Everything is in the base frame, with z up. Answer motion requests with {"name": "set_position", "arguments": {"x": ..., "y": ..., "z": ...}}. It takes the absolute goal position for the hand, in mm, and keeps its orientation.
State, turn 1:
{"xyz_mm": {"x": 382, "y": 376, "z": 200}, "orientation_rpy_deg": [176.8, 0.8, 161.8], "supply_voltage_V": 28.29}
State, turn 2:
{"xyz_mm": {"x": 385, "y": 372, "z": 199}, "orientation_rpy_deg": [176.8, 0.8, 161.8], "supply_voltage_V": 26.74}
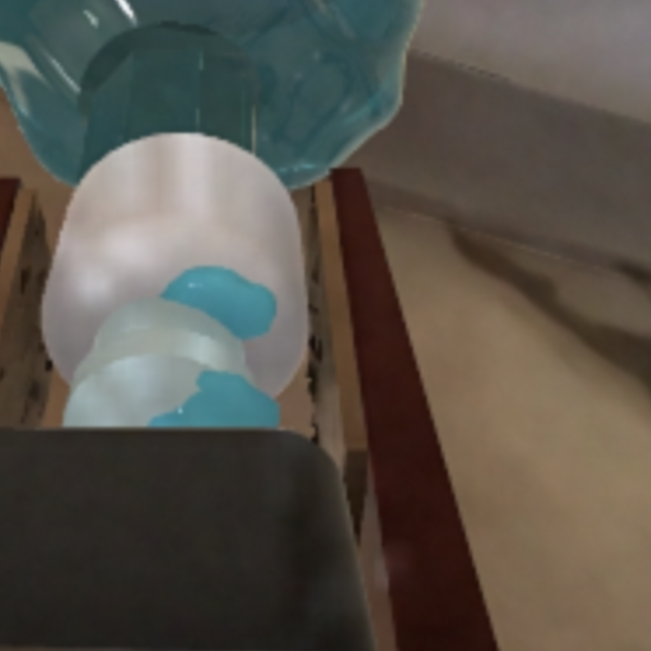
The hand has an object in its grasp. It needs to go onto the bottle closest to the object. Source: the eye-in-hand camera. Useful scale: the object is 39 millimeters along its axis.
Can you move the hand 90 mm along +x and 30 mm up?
{"name": "set_position", "arguments": {"x": 475, "y": 372, "z": 229}}
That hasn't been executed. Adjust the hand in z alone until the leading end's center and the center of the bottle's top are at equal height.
{"name": "set_position", "arguments": {"x": 385, "y": 372, "z": 192}}
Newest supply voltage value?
26.74 V
